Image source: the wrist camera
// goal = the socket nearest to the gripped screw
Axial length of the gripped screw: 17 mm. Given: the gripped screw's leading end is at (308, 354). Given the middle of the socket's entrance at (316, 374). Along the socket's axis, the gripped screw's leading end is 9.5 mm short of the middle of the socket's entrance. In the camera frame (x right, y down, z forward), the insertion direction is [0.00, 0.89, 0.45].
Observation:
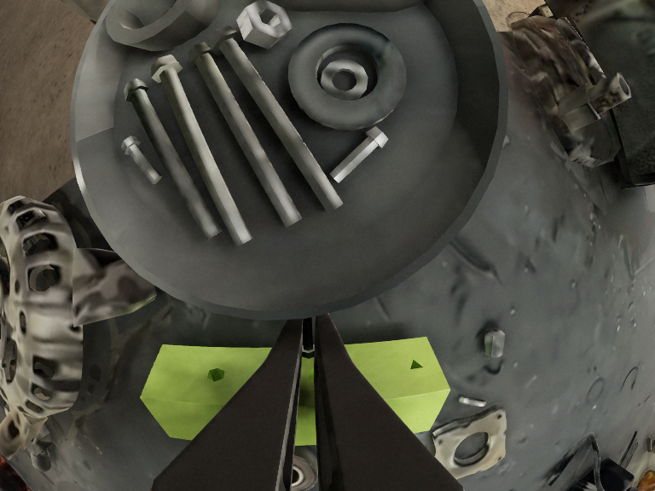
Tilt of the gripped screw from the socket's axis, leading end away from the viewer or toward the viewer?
Toward
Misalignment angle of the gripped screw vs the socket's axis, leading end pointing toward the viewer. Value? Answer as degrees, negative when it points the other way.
13.2
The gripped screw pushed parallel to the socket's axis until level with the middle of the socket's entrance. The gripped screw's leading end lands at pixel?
(309, 370)
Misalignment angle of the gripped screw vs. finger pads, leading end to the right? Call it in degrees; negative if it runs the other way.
4.6
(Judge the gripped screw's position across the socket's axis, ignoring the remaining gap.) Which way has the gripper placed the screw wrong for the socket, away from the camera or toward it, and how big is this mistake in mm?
Away from the camera, 2 mm.
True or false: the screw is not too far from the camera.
False
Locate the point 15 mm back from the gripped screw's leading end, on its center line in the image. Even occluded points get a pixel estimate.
(306, 319)
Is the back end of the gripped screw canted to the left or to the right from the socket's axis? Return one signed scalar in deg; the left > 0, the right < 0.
0.2
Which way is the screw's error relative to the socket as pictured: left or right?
Left
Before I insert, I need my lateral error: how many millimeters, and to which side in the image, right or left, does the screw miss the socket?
3 mm, left
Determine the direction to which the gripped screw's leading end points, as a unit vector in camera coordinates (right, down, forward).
[0.02, 0.97, 0.24]
